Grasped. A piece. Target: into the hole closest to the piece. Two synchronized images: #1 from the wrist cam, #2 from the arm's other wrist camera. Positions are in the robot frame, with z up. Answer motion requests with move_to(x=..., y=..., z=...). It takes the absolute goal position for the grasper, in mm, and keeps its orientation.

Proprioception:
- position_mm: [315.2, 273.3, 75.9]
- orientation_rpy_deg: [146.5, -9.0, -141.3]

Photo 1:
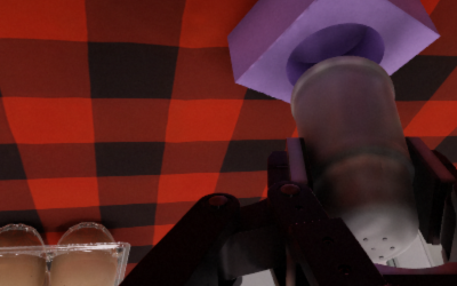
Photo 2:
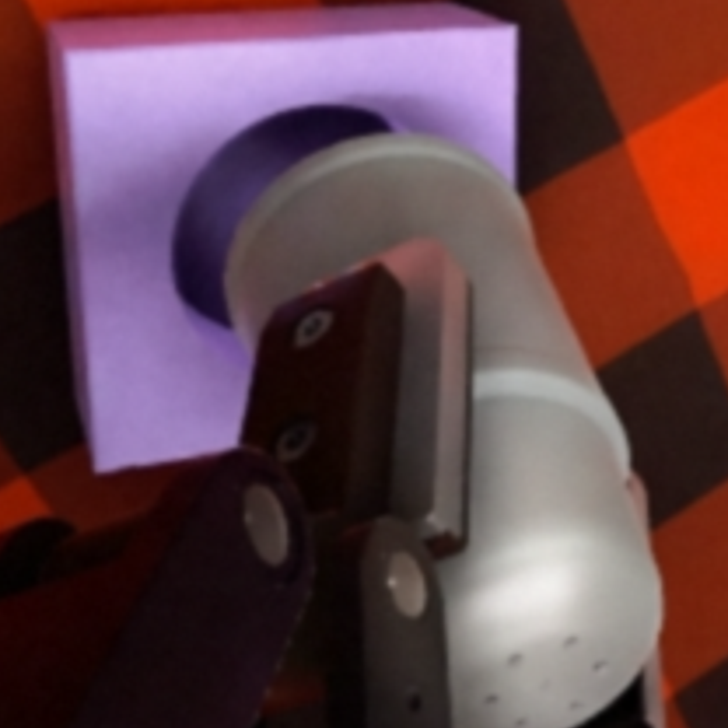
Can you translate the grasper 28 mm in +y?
move_to(x=315.2, y=301.3, z=75.9)
